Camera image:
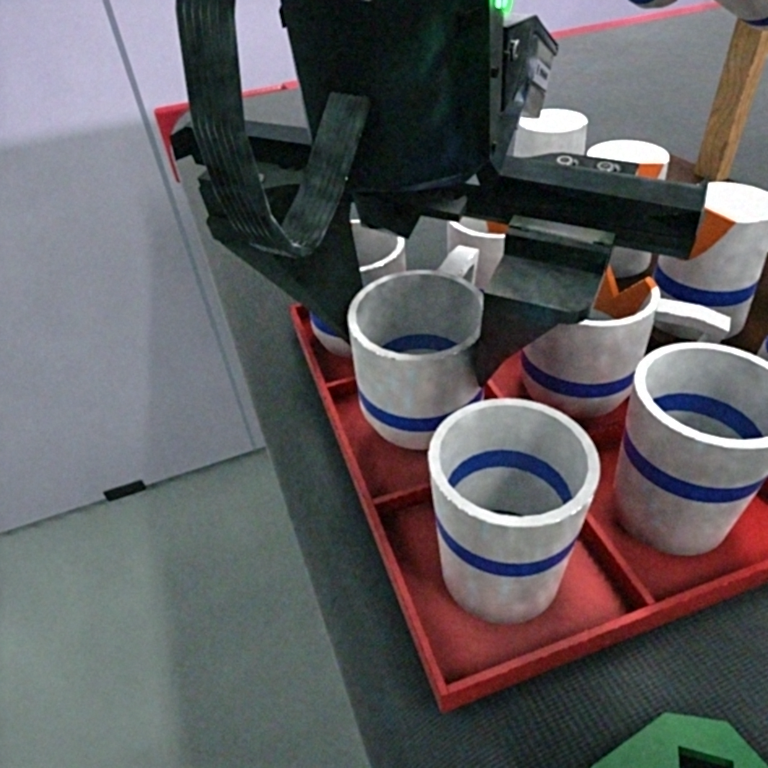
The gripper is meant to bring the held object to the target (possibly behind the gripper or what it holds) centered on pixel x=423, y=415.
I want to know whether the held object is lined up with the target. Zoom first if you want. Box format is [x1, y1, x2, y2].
[230, 220, 600, 590]
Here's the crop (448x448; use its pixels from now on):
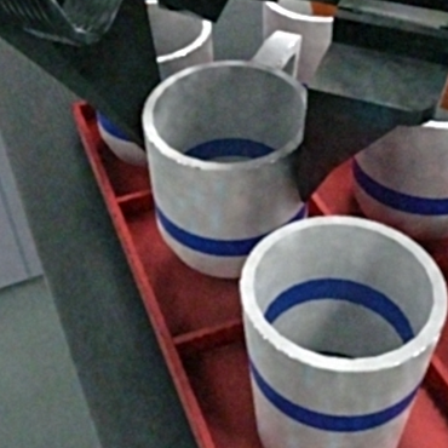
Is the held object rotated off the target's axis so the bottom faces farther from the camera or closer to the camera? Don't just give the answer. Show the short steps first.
Bottom at [231, 228]
50 mm back along its center line: [228, 129]
If it were straight, that would be at [227, 122]
The difference has a component of 6.7 px closer to the camera
At about 1.76 px/mm, that's 6.7 / 1.76 = 3.8 mm
Its rear end leans asin(3.8 / 50) = 4° that way, so its bottom points farther from the camera
So: Farther
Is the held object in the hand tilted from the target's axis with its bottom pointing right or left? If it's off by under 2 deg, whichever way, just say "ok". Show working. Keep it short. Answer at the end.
Bottom at [231, 228]
50 mm back along its center line: [228, 129]
If it were straight, that would be at [227, 122]
The difference has a component of 1.0 px right
At about 2.98 px/mm, that's 1.0 / 2.98 = 0.3 mm
Its rear end leans asin(0.3 / 50) = 0° that way
So: ok
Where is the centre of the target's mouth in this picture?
[233, 236]
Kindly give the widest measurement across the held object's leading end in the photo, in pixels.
128
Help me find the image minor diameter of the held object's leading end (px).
96
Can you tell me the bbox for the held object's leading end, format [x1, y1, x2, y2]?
[168, 182, 296, 279]
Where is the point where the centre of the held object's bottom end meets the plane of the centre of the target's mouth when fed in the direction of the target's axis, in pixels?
[232, 237]
